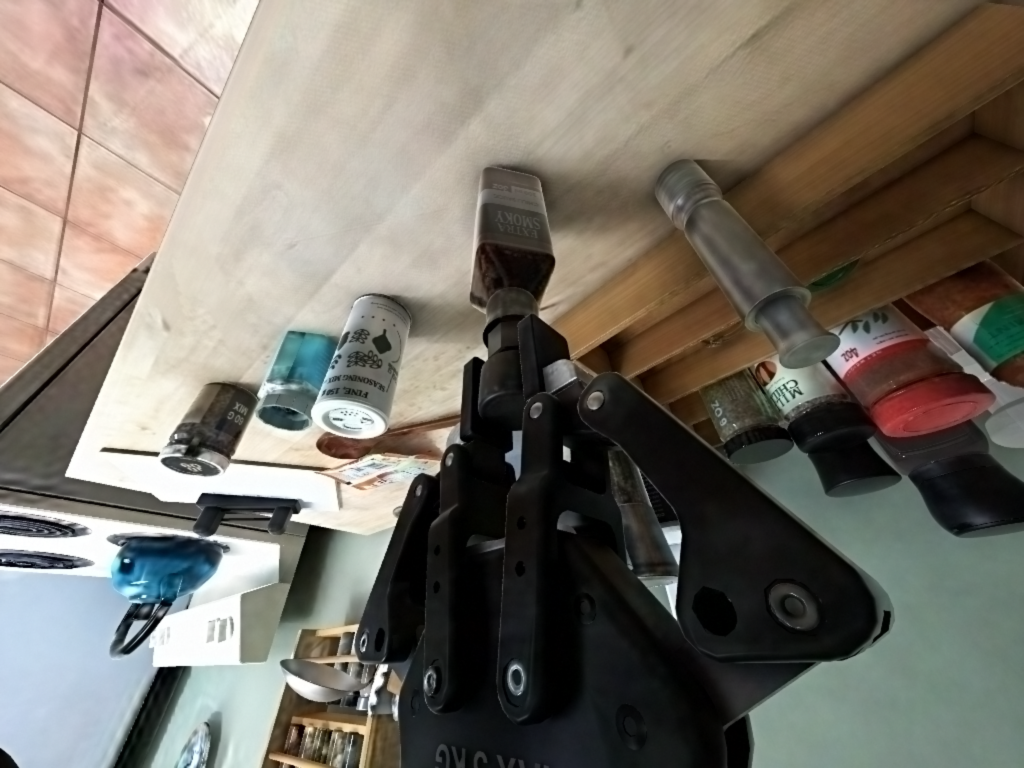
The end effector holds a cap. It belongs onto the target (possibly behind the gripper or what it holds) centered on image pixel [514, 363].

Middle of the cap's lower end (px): (515, 373)
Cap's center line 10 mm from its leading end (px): (515, 394)
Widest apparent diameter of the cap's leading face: 68 px
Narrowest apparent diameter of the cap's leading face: 44 px
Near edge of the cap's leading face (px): (513, 349)
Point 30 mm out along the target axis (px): (517, 426)
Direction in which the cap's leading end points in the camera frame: [-0.02, -0.78, 0.62]
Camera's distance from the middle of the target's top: 14.0 cm
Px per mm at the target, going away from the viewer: 1.6
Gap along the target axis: 8 mm
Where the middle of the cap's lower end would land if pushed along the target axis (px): (514, 359)

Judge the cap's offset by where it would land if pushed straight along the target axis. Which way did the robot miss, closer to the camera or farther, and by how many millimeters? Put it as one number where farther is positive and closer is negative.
-2 mm

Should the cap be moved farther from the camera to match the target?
Yes

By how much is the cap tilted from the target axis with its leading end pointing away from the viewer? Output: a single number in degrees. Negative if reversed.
0
